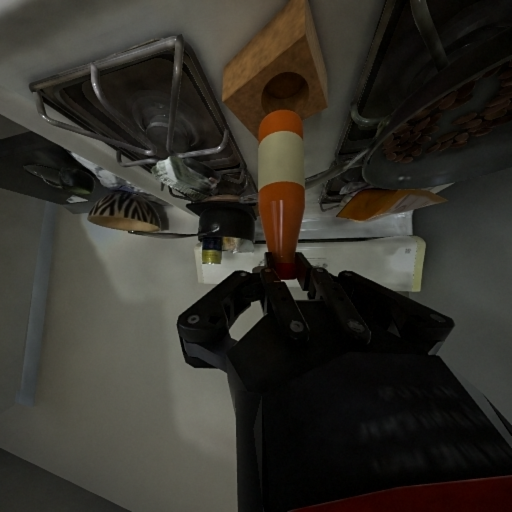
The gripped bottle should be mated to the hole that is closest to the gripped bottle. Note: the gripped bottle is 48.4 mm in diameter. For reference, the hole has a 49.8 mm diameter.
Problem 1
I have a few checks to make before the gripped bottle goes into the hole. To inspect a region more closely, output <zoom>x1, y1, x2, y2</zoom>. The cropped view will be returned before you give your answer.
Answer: <zoom>100, 10, 390, 300</zoom>
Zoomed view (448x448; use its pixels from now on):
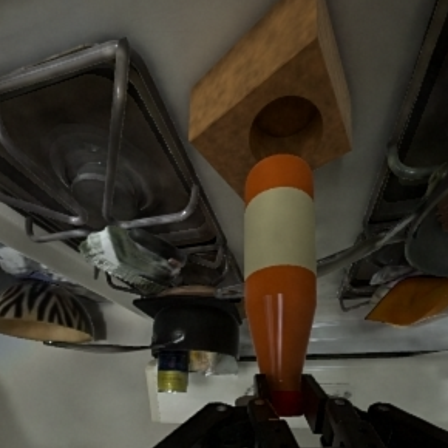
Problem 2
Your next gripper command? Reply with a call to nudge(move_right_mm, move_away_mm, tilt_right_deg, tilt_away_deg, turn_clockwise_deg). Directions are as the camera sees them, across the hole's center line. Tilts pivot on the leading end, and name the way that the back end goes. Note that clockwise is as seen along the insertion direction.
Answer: nudge(4.6, -9.3, -1, 1, 0)
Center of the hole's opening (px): [285, 138]
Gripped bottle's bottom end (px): [278, 183]
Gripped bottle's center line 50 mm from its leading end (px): [279, 249]
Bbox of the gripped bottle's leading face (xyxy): [246, 152, 311, 207]
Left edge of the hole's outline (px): [248, 143]
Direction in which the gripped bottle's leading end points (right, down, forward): [0.00, -1.00, 0.10]
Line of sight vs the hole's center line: 43 degrees
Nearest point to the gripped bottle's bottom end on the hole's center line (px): [285, 170]
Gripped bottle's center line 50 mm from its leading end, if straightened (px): [278, 249]
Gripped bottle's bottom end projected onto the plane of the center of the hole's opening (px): [278, 152]
